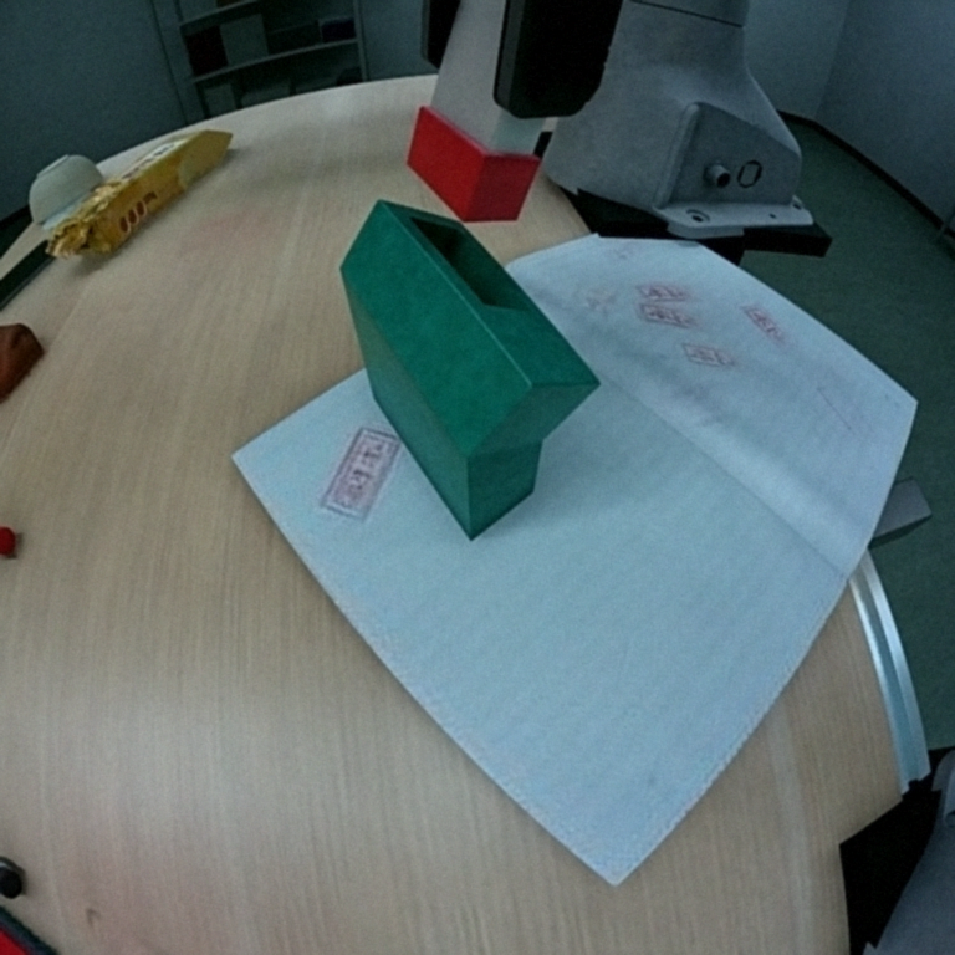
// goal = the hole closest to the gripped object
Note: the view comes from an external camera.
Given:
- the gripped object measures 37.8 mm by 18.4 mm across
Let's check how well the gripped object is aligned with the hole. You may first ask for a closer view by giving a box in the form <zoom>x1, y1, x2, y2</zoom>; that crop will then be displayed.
<zoom>330, 0, 720, 390</zoom>
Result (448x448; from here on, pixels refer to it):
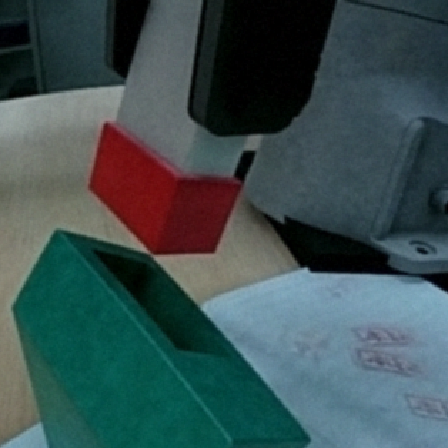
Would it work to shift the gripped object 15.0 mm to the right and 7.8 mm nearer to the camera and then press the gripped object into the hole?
No. Swing the gripped object's rear end 16° to the right and 14° further from the camera, pivoting on its leading end. Turn it 5° anticlockwise, as seen from its rear end. Then make that move, and slide it straight in.
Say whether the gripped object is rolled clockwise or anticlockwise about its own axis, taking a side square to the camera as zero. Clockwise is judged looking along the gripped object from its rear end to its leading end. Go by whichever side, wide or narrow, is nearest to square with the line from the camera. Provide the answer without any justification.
Anticlockwise
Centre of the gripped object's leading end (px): [148, 218]
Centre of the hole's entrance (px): [160, 300]
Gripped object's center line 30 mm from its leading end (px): [181, 114]
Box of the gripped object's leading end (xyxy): [86, 188, 216, 257]
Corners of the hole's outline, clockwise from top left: [90, 248], [147, 263], [232, 358], [177, 349]
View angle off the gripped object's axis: 66°
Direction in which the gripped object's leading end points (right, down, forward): [-0.27, 0.50, 0.82]
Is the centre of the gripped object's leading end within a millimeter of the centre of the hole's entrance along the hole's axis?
No
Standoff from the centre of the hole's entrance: 14.8 mm
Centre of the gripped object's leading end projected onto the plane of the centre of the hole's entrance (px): [118, 262]
